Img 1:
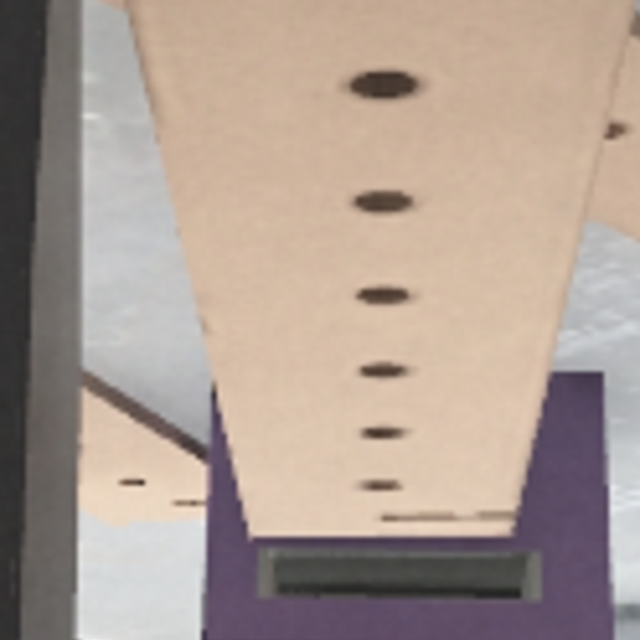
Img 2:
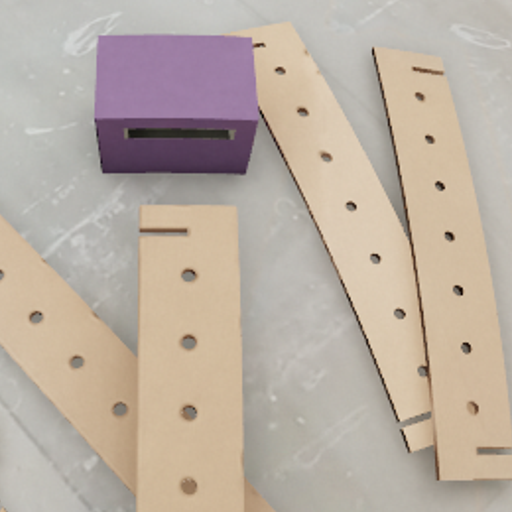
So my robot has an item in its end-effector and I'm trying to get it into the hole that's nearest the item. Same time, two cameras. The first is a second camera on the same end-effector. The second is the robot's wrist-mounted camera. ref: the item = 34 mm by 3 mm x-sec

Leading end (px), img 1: (380, 524)
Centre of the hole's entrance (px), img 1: (399, 574)
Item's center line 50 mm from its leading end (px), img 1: (380, 422)
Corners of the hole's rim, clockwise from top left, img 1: (269, 550), (529, 553), (530, 598), (267, 595)
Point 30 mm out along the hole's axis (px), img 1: (399, 525)
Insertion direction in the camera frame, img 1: [0.04, 0.45, 0.89]
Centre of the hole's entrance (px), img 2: (179, 133)
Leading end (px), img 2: (187, 207)
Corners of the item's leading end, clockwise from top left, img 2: (139, 205), (236, 206), (236, 210), (139, 209)
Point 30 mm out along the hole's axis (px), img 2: (180, 202)
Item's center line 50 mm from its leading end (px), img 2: (189, 339)
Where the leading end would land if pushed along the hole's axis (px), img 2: (186, 132)
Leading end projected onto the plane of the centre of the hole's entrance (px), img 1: (382, 577)
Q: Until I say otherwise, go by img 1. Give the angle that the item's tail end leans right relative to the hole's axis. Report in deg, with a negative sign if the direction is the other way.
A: 0
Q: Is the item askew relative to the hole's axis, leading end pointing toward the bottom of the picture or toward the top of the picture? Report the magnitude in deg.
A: Up, 1°
